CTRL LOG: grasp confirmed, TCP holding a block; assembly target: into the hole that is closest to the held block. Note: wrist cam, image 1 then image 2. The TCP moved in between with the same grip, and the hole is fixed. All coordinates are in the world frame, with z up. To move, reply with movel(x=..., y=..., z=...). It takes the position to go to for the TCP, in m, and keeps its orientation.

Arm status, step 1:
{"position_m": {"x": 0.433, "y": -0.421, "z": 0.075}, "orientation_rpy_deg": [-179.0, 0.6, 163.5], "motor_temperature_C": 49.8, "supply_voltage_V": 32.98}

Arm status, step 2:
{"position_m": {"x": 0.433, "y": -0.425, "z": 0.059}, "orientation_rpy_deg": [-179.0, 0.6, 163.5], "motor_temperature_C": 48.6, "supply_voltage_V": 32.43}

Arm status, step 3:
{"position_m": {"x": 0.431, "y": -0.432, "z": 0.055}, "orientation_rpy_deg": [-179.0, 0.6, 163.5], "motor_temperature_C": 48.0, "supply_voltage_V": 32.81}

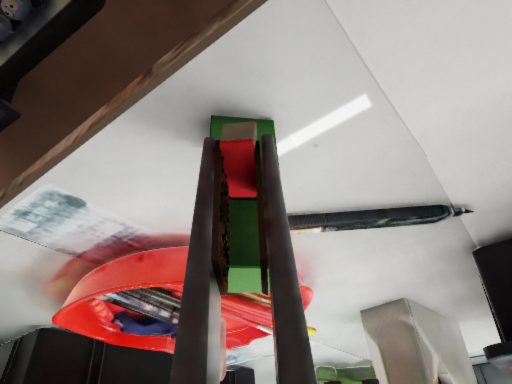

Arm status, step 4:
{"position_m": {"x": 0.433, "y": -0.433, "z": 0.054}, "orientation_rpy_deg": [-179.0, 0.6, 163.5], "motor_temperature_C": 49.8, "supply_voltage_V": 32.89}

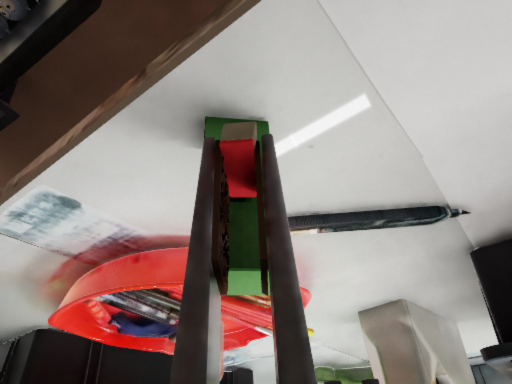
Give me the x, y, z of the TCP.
{"x": 0.433, "y": -0.433, "z": 0.054}
